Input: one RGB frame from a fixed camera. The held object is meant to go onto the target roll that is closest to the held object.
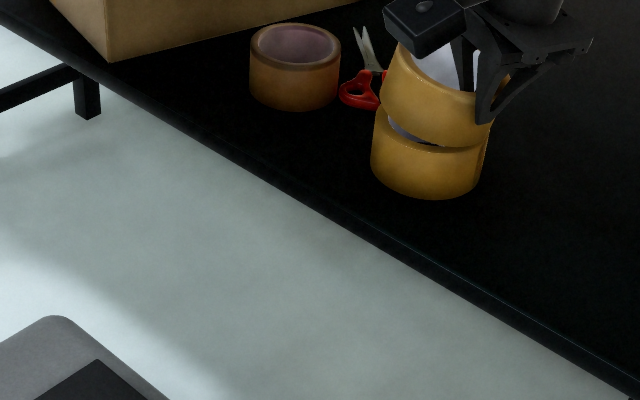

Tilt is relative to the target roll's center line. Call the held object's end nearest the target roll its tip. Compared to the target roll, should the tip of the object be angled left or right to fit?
Right.
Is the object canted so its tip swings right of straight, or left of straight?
Left
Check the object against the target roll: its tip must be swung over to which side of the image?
Right
